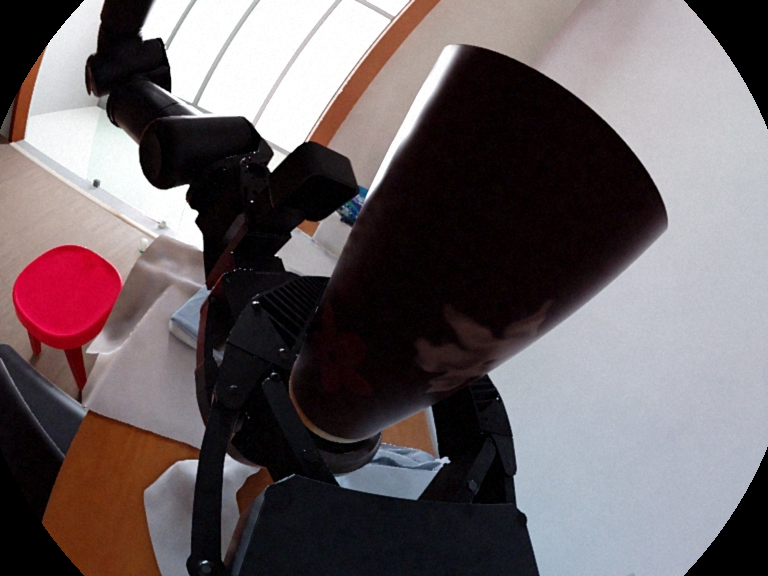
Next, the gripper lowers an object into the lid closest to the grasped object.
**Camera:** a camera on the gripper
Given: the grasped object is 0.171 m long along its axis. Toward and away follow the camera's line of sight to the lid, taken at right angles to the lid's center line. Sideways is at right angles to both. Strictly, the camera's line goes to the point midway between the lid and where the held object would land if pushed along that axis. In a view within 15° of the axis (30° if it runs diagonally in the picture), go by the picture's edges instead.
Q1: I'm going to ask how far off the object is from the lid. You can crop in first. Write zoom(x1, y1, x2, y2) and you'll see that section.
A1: zoom(150, 40, 590, 480)
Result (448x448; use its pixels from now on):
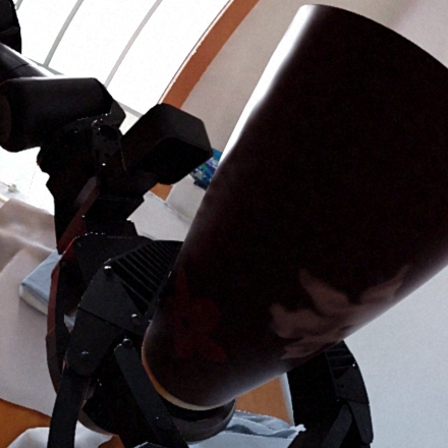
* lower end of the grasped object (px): (192, 360)
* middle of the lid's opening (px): (184, 370)
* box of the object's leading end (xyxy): [140, 315, 239, 410]
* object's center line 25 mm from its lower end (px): (209, 342)
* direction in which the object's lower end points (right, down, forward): [-0.47, 0.66, 0.59]
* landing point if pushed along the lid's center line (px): (183, 370)
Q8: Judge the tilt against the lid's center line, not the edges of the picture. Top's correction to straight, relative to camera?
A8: 13° away from the camera.
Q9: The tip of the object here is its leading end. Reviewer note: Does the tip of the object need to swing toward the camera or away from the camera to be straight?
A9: The tip needs to swing 13° toward the camera.
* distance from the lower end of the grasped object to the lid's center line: 0.04 cm
